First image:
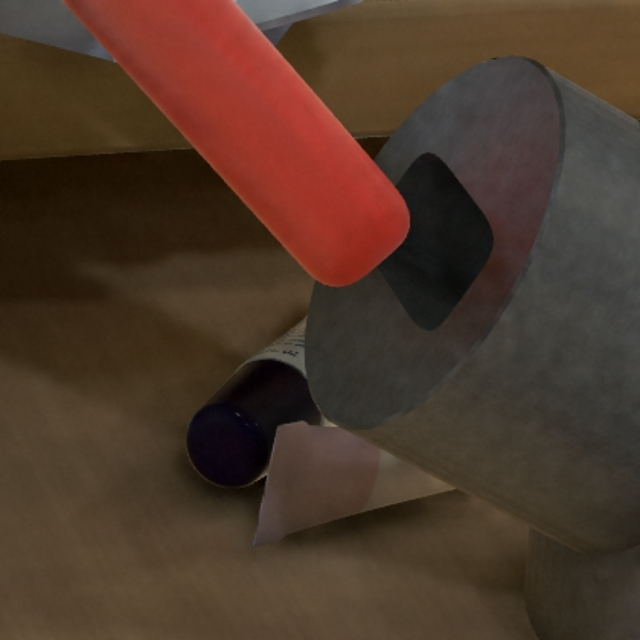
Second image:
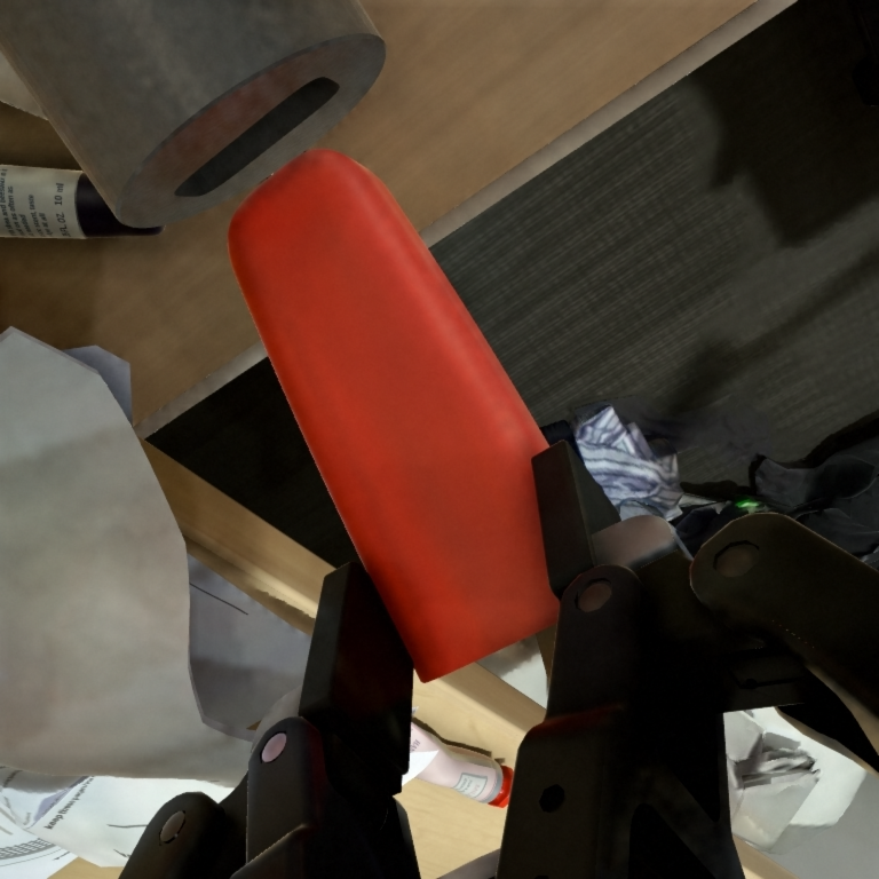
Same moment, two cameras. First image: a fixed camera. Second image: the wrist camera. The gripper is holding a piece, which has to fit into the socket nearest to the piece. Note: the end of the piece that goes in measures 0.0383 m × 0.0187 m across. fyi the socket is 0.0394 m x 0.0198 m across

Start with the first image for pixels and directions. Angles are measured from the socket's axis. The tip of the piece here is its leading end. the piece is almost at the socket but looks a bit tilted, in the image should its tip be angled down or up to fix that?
its tip should be angled up.
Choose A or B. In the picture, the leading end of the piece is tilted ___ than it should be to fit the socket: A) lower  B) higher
A
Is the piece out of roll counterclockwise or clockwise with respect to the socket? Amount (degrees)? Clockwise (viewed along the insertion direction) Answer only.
2.3 degrees counterclockwise
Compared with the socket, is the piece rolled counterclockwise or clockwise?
counterclockwise
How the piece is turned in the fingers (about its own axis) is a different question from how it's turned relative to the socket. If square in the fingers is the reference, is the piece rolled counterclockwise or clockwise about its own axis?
counterclockwise
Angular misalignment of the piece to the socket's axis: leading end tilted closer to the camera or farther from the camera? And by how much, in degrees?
3.9 degrees farther
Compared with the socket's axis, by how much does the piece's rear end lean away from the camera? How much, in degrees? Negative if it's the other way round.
-3.9
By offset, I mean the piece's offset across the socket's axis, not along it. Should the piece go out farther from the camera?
No
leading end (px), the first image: (365, 243)
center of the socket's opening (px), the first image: (428, 239)
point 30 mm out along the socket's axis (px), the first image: (274, 153)
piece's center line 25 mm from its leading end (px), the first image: (269, 135)
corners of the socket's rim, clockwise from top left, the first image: (428, 137), (502, 240), (428, 345), (358, 239)
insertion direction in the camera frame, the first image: [0.78, 0.42, 0.46]
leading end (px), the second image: (282, 179)
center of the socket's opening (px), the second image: (257, 140)
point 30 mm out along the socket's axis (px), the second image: (340, 266)
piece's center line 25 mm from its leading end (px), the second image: (335, 278)
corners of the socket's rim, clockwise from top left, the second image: (163, 196), (317, 73), (346, 87), (207, 196)
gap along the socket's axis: 8 mm
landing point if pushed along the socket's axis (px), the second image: (261, 147)
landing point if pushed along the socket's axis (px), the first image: (404, 265)
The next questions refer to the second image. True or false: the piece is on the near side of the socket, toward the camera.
False
